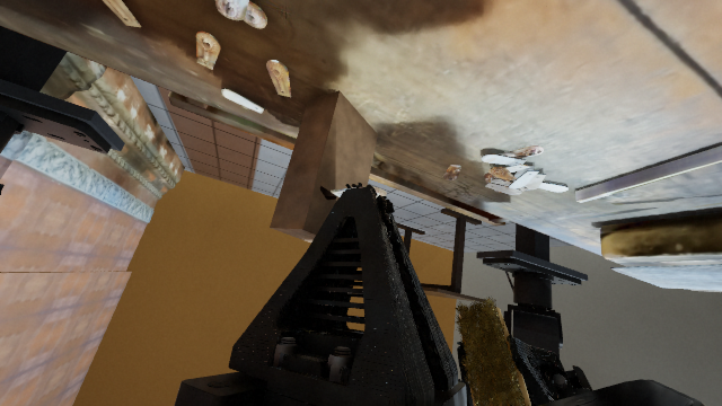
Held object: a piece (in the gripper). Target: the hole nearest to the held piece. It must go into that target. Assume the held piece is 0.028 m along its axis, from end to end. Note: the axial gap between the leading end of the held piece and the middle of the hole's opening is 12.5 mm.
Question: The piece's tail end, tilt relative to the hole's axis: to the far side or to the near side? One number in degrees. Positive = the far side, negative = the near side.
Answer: 0

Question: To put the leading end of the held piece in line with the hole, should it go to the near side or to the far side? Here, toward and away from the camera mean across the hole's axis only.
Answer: far side

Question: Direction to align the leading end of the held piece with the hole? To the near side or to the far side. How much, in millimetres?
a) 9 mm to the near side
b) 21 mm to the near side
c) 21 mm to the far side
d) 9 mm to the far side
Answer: d
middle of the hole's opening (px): (328, 195)
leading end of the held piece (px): (335, 194)
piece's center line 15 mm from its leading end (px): (360, 193)
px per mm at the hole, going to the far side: 1.2
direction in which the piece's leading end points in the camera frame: [-0.83, 0.02, 0.56]
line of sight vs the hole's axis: 49°
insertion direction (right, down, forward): [-0.83, 0.02, 0.56]
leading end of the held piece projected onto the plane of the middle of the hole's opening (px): (317, 195)
